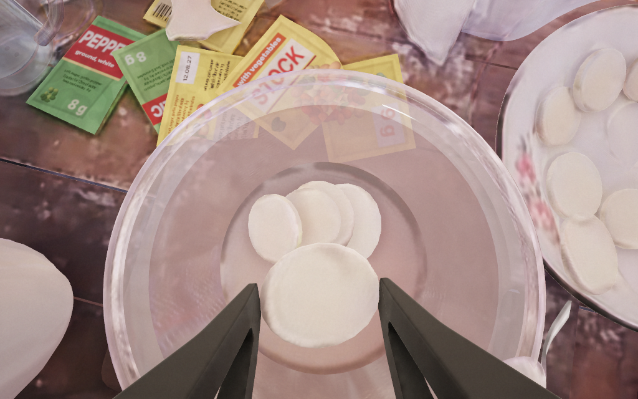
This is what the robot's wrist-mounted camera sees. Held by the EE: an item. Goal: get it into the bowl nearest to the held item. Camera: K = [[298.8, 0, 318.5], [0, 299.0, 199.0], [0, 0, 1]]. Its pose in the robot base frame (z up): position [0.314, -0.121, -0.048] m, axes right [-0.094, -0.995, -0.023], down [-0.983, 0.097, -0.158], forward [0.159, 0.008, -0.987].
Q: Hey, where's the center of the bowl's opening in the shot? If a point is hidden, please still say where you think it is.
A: (321, 270)

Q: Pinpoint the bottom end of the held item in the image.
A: (319, 292)

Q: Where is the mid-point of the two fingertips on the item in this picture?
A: (319, 293)

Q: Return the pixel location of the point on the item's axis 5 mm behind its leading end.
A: (319, 297)

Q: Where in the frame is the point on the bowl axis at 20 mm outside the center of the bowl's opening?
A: (320, 274)

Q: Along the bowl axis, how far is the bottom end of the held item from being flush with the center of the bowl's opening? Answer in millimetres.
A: Can't tell exactly from nearly end-on: about 0 to 12 mm. A side view would settle it.

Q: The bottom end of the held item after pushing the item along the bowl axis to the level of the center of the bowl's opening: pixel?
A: (320, 290)

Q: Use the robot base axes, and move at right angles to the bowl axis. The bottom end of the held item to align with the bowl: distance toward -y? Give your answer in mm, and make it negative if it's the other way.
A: 1.2

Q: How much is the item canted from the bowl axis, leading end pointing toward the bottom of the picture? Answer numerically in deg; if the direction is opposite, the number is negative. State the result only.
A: -11

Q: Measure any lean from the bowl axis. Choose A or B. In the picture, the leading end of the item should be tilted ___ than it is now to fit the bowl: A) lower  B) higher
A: A

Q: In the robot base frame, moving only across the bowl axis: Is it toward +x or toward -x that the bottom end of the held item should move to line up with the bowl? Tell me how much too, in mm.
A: 8.0 mm +x

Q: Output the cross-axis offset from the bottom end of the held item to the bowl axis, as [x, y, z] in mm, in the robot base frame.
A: [8.0, -1.2, 0.0]

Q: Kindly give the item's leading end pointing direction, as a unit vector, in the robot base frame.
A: [0.19, -0.01, -0.98]

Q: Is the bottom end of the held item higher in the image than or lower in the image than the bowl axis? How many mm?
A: 8.0 mm lower

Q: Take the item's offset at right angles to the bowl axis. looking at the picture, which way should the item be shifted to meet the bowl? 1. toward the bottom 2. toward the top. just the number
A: 2
